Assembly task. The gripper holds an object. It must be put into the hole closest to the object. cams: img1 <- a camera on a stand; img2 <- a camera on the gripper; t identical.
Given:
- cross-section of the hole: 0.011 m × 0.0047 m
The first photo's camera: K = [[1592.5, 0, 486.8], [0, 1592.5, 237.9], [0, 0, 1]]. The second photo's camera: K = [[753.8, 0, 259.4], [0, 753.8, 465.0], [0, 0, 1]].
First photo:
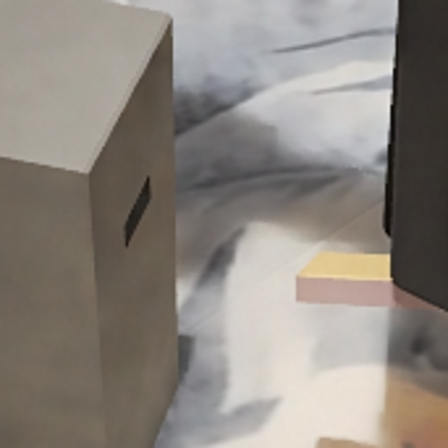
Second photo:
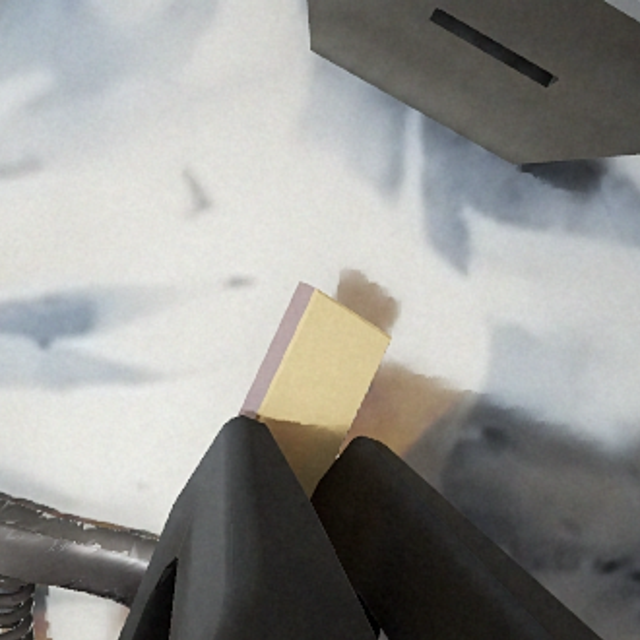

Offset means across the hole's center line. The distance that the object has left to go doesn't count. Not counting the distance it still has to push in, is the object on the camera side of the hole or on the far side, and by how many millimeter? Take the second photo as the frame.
On the far side, 6 mm.

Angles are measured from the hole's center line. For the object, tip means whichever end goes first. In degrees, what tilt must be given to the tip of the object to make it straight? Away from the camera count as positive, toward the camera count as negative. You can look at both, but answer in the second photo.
-9°

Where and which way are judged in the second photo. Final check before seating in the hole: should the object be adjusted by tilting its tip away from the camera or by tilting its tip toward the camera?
It should be adjusted by tilting its tip 9° toward the camera.

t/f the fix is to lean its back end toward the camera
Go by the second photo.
false

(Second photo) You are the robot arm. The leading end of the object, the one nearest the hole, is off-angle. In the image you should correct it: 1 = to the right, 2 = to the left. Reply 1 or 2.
1

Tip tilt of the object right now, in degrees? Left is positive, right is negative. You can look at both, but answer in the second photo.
+4°
